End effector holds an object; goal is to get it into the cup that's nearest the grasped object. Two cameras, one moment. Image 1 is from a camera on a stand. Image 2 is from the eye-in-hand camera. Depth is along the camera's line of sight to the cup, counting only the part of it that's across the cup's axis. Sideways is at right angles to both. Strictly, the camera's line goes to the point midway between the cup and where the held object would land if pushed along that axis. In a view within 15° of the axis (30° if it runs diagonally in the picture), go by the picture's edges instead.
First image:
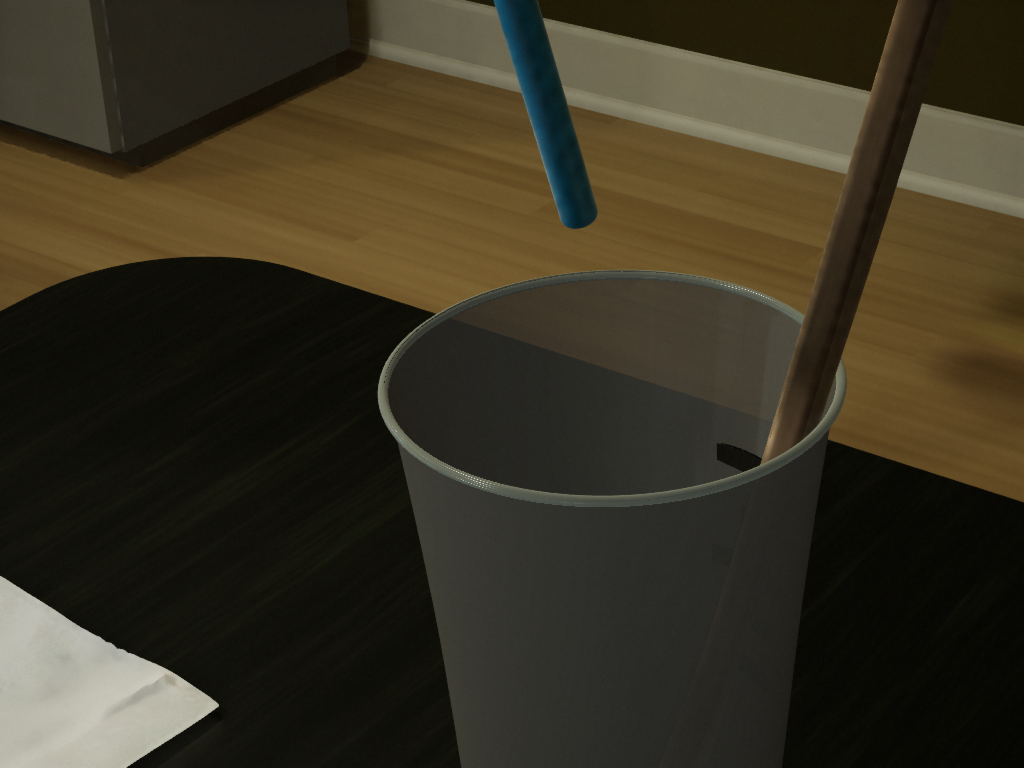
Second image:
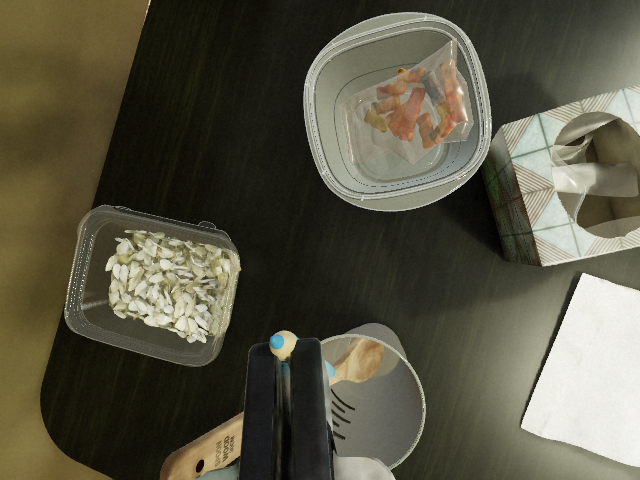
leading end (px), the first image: x=580, y=218
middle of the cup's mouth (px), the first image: x=610, y=373
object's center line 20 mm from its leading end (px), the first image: x=555, y=134
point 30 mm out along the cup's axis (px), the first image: x=607, y=244
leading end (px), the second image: x=329, y=372
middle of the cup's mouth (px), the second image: x=353, y=405
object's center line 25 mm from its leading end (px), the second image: x=326, y=370
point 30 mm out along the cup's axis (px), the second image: x=347, y=422
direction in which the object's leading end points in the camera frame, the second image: [0.09, 0.32, 0.94]
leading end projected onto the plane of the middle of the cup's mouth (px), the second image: x=343, y=351
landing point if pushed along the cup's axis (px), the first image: x=588, y=468
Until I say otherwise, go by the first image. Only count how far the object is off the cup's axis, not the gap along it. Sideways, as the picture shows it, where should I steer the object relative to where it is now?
Further right
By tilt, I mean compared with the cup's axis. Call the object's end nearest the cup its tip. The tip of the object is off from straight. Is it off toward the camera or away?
away
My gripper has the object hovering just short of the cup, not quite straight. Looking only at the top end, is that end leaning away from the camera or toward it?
Toward the camera.
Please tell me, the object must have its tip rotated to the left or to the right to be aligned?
To the left.
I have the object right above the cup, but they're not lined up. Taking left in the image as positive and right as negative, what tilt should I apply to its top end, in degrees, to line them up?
-11°
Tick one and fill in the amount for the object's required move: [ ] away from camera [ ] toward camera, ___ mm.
Away from camera, 38 mm
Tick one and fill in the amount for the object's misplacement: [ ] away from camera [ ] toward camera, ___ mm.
Toward camera, 38 mm
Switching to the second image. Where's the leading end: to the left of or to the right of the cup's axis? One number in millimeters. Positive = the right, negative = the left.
-23
